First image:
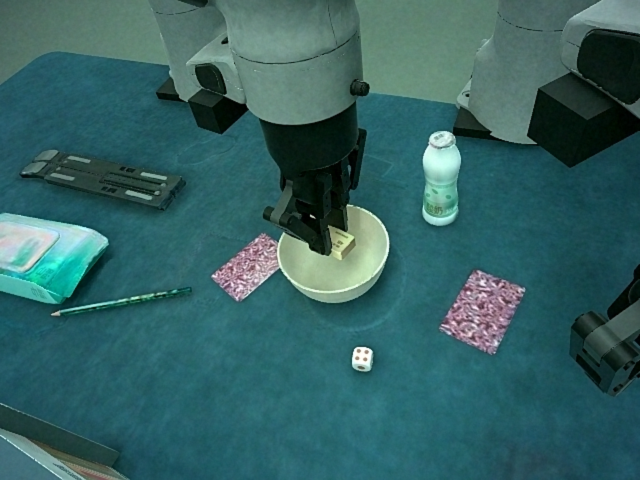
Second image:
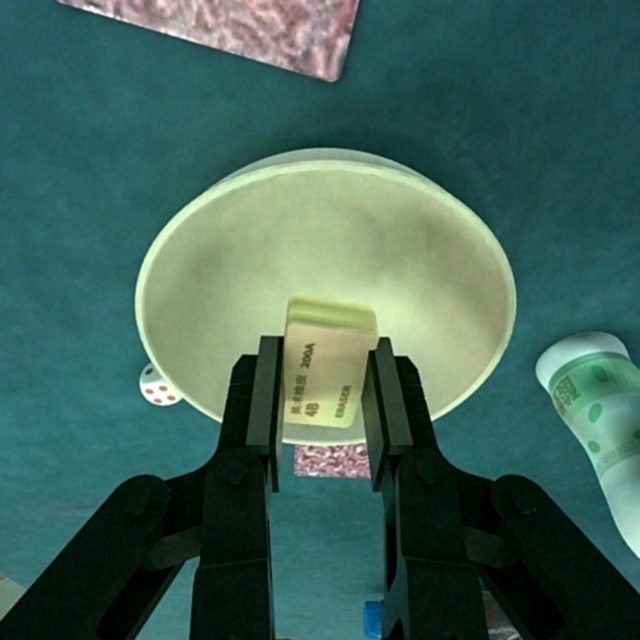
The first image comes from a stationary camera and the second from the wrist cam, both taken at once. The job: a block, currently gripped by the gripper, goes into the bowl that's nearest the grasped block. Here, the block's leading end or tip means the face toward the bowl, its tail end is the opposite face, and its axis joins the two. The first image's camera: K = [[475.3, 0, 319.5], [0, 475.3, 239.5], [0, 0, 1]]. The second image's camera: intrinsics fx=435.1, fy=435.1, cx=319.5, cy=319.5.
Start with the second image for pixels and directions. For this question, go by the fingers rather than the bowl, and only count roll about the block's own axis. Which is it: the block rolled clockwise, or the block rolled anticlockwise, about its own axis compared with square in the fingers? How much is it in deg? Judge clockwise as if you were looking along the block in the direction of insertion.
7 degrees clockwise
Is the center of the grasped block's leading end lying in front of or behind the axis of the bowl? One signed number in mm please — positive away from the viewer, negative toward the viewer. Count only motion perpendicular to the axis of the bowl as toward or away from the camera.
+1
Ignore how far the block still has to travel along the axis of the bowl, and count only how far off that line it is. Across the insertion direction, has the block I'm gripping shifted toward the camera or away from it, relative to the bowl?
It has shifted away from the camera.
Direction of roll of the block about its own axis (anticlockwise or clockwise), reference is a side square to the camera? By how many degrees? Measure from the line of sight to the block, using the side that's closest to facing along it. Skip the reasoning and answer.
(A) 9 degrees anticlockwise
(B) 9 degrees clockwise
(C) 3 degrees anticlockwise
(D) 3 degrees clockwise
B
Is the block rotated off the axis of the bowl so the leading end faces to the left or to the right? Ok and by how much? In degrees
1 degree left
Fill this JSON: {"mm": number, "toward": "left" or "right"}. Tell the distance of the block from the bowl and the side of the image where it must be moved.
{"mm": 1, "toward": "right"}
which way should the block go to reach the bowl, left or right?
right
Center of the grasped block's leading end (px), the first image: [332, 244]
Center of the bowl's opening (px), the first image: [332, 244]
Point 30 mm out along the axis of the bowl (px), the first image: [328, 225]
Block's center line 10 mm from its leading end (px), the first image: [331, 238]
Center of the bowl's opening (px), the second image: [325, 343]
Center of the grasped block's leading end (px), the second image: [322, 351]
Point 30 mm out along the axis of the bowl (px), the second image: [325, 423]
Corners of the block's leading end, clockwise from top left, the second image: [289, 292], [377, 302], [349, 399], [276, 392]
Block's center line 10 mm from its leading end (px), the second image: [322, 375]
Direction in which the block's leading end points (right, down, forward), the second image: [-0.01, -0.64, 0.77]
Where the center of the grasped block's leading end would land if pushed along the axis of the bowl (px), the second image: [322, 346]
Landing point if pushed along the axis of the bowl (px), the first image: [333, 245]
